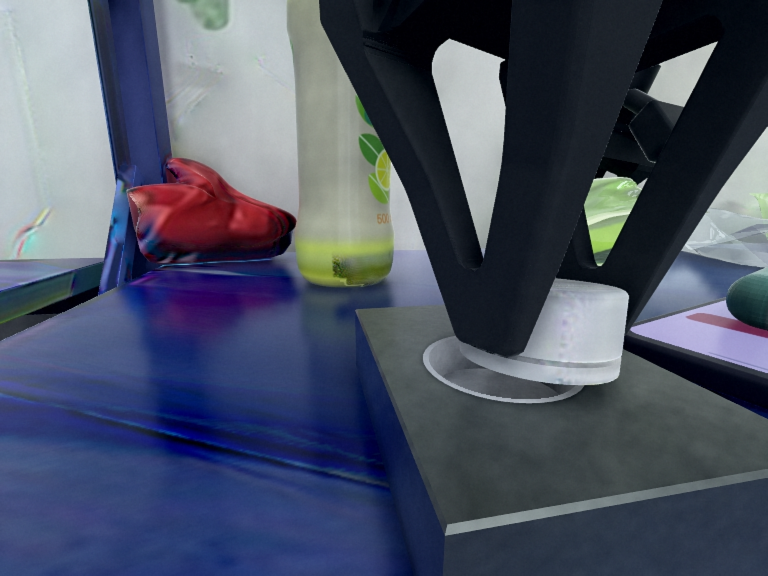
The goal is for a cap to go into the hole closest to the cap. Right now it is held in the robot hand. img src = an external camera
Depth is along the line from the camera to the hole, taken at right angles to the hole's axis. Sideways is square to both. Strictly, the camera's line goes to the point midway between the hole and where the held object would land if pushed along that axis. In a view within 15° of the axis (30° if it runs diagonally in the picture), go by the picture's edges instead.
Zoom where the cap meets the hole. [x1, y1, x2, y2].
[318, 126, 768, 576]
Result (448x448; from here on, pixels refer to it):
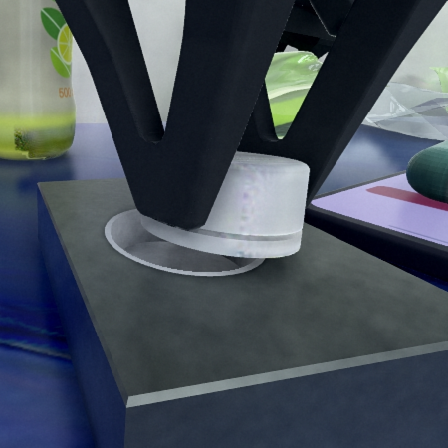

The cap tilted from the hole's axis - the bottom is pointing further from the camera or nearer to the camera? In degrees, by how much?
Nearer, 7°

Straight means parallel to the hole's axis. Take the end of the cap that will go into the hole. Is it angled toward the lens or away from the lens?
Toward the lens

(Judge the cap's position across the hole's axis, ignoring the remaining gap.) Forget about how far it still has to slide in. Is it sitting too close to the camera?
Yes

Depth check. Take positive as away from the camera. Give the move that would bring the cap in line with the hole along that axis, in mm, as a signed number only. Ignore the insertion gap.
+1.3
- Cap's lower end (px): (214, 229)
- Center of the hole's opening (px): (180, 234)
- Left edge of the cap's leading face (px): (141, 218)
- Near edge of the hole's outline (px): (173, 268)
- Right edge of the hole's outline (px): (259, 246)
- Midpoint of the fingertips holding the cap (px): (224, 214)
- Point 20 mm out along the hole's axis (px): (188, 147)
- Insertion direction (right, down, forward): [0.00, 0.97, 0.24]
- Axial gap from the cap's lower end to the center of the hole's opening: 3.0 mm
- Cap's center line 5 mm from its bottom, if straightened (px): (216, 207)
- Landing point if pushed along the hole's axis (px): (213, 242)
